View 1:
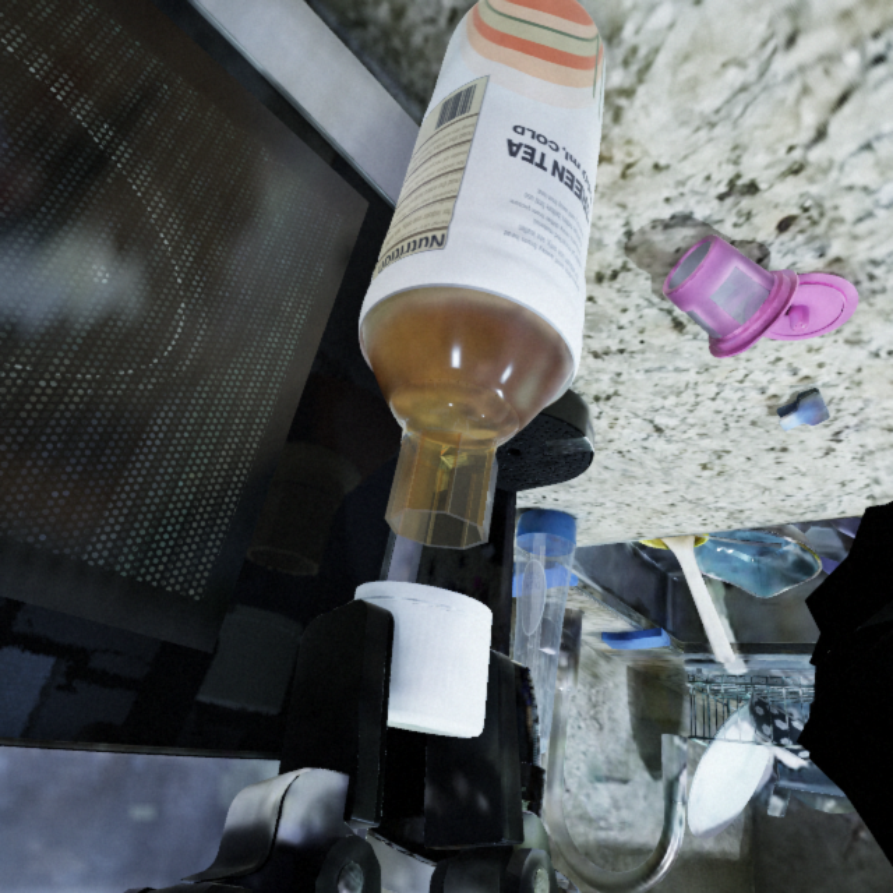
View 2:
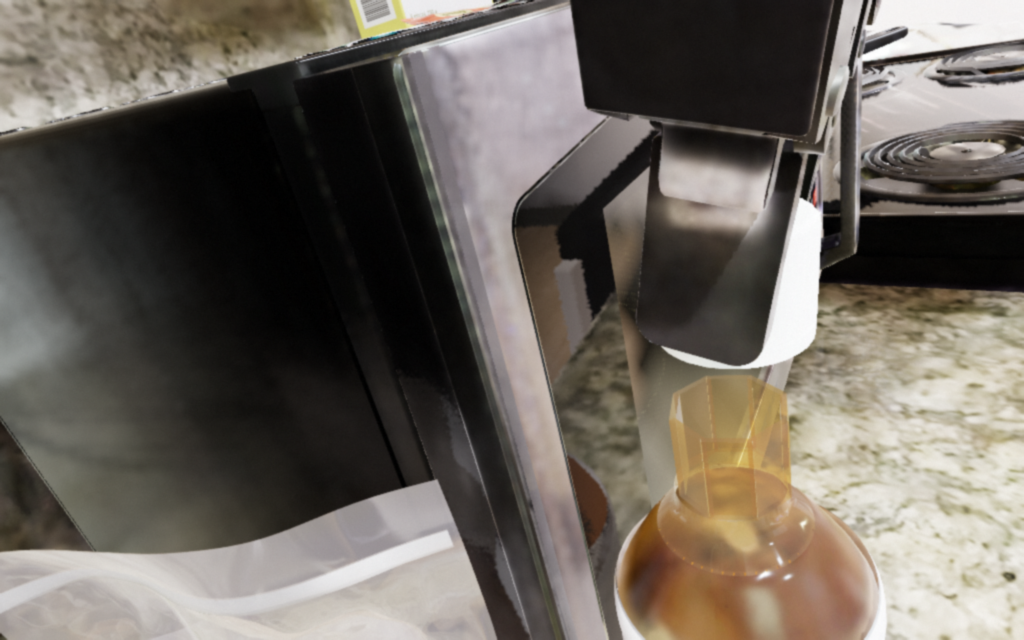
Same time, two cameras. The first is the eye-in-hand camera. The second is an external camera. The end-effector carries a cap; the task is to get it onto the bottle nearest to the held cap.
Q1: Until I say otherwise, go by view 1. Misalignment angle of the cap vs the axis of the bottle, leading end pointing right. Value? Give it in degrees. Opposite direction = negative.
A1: 0
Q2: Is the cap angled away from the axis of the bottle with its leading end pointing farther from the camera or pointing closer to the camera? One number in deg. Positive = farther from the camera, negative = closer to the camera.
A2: 1
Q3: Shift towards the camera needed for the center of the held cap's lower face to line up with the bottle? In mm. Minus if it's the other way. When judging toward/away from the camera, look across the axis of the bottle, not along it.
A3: -2.7
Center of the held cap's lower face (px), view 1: [423, 603]
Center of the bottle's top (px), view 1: [436, 530]
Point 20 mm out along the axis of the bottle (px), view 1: [421, 612]
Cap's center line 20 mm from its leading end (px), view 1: [406, 697]
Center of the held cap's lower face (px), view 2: [732, 329]
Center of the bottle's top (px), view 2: [727, 406]
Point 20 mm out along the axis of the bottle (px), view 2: [719, 327]
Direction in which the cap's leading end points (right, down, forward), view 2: [0.21, 0.87, 0.44]
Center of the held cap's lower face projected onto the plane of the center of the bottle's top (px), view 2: [738, 403]
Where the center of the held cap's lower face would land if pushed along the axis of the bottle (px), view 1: [437, 526]
